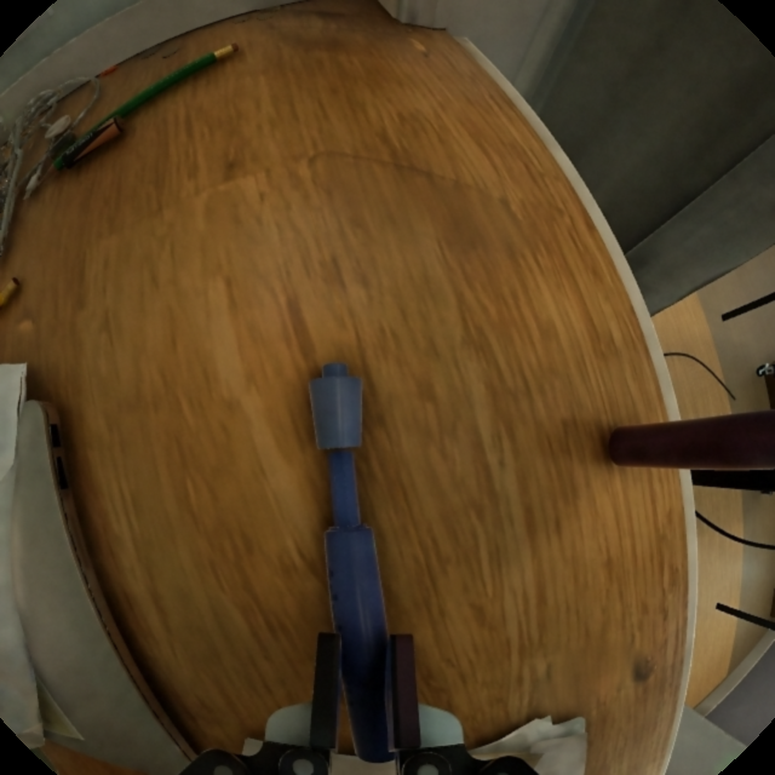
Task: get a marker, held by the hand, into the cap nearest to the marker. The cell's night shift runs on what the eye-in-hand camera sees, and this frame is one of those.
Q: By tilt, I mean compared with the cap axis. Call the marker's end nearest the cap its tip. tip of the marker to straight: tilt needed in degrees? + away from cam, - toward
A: -12°

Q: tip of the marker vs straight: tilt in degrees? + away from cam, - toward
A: +12°

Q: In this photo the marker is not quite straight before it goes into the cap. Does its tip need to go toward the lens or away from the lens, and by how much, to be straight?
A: Toward the lens, 12°
